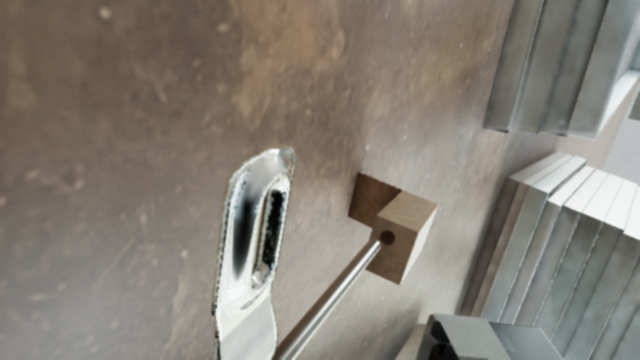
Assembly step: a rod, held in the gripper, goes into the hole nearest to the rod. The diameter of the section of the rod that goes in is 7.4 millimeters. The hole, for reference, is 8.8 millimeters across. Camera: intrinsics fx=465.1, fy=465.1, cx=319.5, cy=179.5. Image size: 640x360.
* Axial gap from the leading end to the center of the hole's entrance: 16.4 mm
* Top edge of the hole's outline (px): (387,230)
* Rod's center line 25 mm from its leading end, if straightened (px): (358,262)

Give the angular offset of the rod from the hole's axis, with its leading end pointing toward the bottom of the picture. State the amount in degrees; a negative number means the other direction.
-3

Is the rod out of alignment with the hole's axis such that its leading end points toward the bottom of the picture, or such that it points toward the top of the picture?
Up
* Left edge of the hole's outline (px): (379,236)
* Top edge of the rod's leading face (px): (374,237)
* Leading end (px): (374,244)
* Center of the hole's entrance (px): (387,237)

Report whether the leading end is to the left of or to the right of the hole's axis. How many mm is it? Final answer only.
Left, 2.3 mm

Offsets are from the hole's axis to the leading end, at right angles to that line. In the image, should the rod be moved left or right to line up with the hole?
Right
